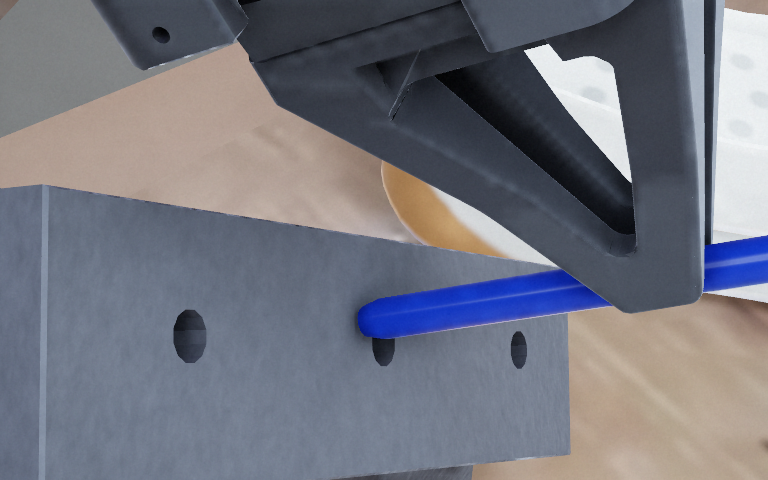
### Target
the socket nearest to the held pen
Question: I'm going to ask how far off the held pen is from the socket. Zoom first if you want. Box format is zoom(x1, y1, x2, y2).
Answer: zoom(280, 170, 510, 400)
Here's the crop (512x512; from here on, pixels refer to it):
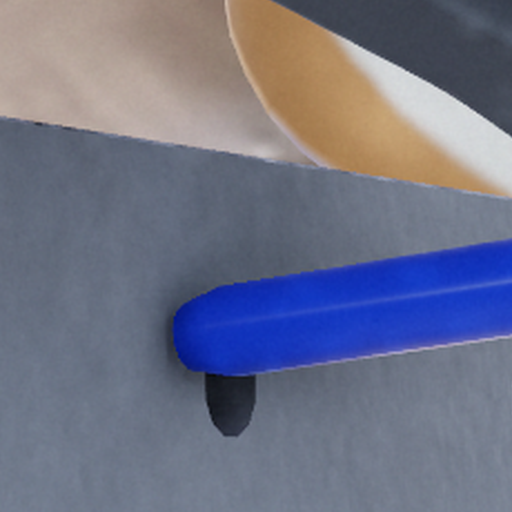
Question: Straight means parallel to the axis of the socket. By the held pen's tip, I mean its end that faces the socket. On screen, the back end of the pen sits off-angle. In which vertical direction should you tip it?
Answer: Down
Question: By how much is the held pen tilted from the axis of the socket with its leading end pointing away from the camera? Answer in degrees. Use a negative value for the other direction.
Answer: +1
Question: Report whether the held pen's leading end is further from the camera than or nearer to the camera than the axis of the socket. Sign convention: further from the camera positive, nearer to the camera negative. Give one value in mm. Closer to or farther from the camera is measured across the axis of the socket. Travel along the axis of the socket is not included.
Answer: -8
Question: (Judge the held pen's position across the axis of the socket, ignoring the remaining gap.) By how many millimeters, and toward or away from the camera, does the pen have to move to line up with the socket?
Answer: 8 mm away from the camera.
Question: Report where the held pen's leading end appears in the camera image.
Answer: (191, 337)
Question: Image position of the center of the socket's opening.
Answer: (230, 387)
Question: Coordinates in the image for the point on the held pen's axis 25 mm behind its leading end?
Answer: (445, 298)
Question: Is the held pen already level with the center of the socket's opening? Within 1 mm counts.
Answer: yes
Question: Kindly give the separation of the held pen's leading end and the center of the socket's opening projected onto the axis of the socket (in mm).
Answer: 1 mm
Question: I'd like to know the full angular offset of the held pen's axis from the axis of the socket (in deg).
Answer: 6°
